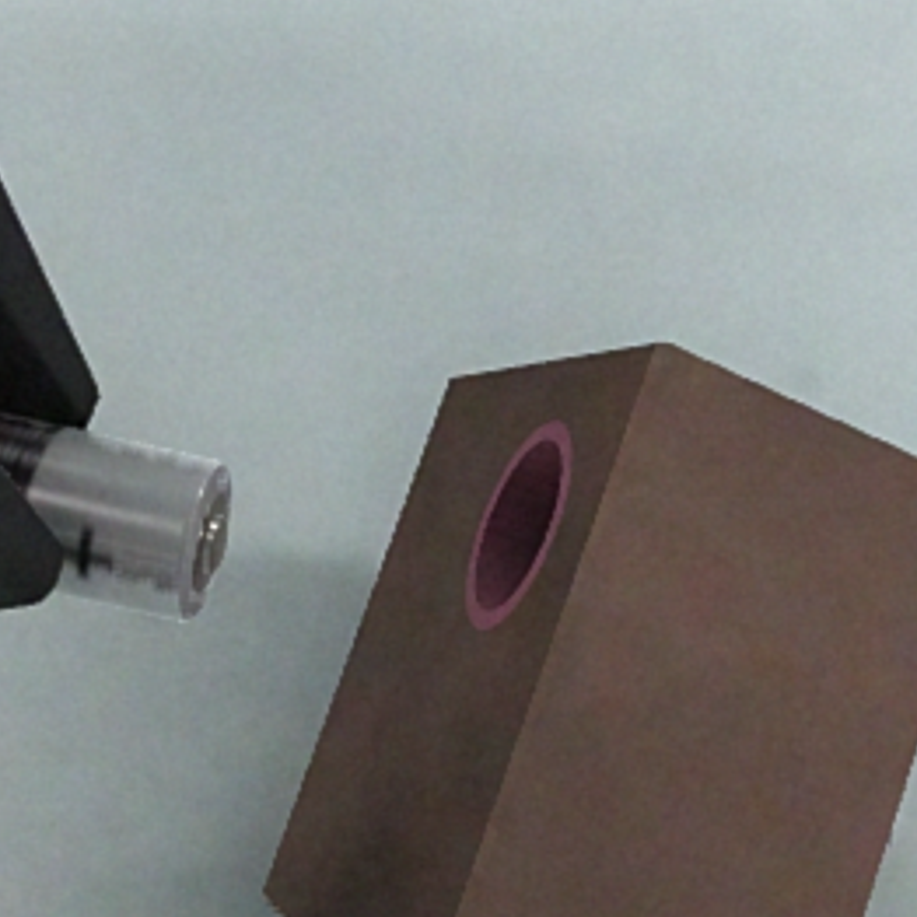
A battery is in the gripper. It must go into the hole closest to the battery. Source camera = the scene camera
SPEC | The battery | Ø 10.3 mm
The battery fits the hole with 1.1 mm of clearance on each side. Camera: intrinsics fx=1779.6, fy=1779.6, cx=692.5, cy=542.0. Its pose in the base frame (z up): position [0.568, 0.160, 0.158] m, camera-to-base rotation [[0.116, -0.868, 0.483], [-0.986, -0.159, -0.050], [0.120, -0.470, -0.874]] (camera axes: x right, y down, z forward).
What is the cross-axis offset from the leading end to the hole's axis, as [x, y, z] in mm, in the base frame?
[7.7, -1.1, 2.4]
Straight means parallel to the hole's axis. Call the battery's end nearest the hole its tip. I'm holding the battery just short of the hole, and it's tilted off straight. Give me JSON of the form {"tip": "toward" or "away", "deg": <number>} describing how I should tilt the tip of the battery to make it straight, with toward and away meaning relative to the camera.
{"tip": "away", "deg": 22}
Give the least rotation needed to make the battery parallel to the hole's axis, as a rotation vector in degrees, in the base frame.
[23, -1, 3]
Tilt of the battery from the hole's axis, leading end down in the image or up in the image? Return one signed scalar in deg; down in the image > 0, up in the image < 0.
-8
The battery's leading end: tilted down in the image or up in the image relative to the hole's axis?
up
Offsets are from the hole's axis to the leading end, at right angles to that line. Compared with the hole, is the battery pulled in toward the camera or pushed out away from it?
Pulled in
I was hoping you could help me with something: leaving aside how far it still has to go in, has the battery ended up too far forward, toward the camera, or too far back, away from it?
forward
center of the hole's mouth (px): (517, 524)
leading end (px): (221, 546)
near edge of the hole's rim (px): (547, 532)
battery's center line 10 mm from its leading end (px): (62, 510)
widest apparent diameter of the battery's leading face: 164 px
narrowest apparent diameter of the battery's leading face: 35 px
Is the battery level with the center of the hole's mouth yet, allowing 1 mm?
no
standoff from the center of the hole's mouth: 18.1 mm
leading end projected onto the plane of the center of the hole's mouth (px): (480, 639)
